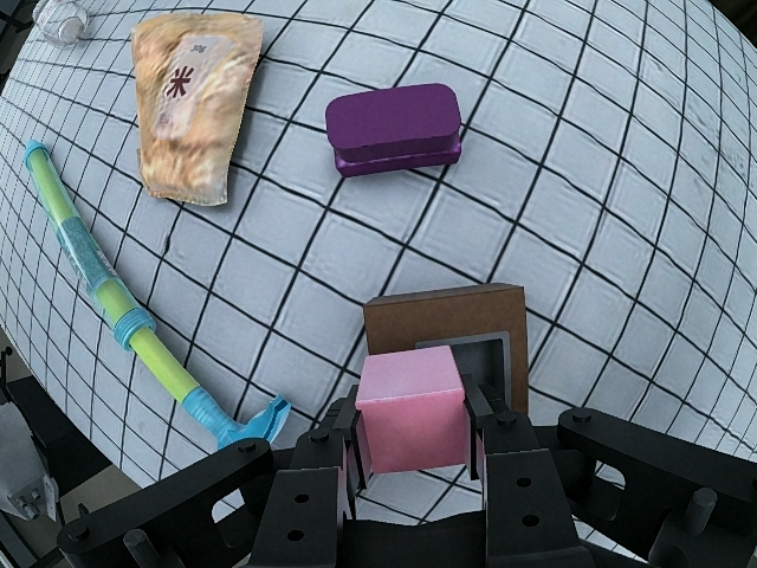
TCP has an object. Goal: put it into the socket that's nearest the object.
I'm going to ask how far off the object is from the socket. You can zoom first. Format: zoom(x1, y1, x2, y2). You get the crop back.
zoom(240, 228, 580, 568)
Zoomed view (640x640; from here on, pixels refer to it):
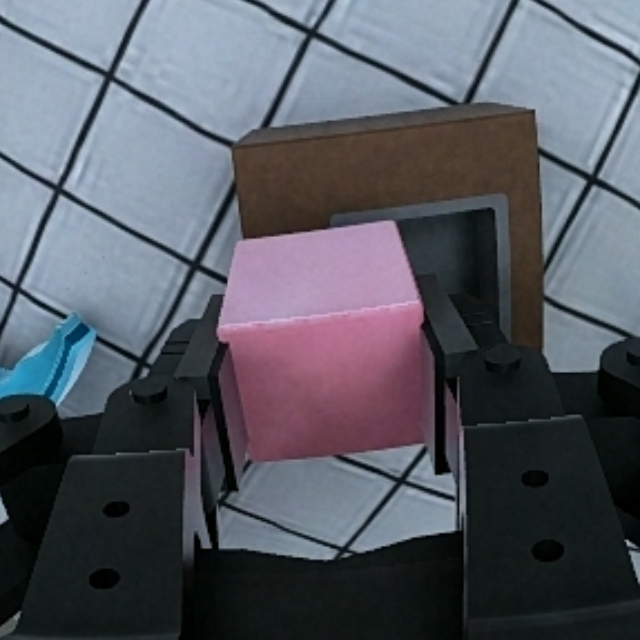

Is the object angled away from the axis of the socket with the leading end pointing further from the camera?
No

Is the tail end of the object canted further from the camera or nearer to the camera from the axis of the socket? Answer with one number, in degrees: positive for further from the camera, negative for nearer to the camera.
11

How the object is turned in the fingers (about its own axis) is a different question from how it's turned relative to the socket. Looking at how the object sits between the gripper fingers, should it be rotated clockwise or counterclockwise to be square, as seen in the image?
Clockwise

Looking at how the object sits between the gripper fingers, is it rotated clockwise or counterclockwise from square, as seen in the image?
Counterclockwise

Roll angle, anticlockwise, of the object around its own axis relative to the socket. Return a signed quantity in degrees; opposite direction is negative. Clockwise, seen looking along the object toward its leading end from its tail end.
2

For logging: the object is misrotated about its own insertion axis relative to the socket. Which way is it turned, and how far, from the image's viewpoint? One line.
counterclockwise 2 degrees

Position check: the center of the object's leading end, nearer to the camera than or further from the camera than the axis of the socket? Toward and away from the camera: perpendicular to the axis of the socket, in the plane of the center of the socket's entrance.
Nearer

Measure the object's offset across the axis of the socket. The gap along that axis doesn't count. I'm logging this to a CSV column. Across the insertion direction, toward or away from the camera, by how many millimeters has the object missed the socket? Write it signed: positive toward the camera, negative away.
6.2

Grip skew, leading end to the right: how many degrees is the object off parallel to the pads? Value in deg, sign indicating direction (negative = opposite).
0
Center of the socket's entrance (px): (425,287)
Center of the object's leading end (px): (325,295)
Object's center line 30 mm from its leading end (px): (329,384)
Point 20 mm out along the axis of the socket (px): (441,321)
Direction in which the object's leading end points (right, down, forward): [0.06, -0.24, 0.97]
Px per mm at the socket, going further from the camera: 4.1
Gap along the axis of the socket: 0.0061 m
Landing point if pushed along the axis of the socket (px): (325,285)
